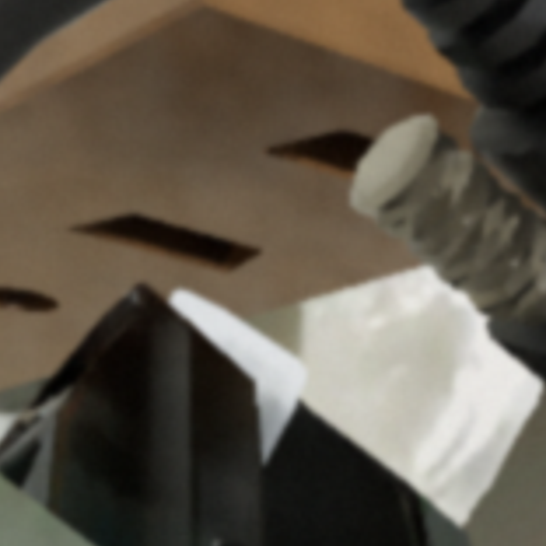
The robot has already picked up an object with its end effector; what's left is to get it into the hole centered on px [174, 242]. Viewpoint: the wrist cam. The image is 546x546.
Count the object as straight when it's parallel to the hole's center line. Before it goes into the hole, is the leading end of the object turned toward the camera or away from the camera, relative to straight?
away

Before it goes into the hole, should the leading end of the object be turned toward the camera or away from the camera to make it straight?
toward

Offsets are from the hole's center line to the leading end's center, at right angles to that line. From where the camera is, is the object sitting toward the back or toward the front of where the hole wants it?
front

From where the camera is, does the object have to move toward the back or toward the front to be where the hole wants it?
back

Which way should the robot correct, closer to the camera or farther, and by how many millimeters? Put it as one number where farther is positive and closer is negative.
+11.3 mm

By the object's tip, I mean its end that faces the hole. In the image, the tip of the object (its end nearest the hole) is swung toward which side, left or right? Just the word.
right

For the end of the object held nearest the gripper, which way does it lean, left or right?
left

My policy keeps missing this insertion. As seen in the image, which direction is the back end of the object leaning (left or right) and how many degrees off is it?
Left, 19 degrees

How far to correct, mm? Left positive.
9.0 mm

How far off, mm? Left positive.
-9.0 mm

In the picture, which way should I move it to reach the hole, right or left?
left
